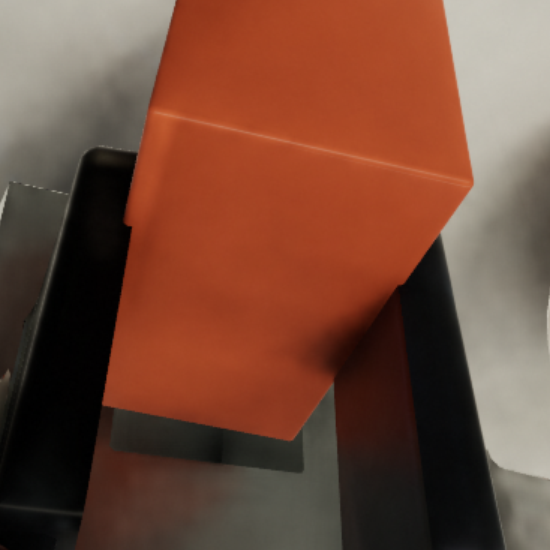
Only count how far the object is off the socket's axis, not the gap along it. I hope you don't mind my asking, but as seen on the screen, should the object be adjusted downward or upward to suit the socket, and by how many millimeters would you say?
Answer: Downward, 1.7 mm

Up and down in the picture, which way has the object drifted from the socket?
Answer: Up

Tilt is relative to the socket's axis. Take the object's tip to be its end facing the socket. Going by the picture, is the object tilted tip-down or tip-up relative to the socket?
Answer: tip-down

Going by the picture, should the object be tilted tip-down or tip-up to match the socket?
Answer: tip-up

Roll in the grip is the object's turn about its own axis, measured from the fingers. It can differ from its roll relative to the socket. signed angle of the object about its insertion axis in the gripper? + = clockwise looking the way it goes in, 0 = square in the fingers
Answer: +3°

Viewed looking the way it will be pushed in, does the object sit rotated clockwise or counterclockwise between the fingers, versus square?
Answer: clockwise

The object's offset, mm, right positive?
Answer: -4.8 mm

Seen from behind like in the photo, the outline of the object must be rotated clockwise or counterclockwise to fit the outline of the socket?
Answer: counterclockwise

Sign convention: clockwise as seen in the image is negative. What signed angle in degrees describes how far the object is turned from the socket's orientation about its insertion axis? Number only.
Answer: -7

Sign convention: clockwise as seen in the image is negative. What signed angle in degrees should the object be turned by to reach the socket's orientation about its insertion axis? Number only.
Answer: 7

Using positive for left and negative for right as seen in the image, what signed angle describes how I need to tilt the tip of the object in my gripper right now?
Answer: 11°

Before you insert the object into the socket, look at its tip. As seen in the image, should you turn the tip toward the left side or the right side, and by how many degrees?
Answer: The left side, 11 degrees

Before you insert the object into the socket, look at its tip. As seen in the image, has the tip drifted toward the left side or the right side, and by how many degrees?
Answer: The right side, 11 degrees
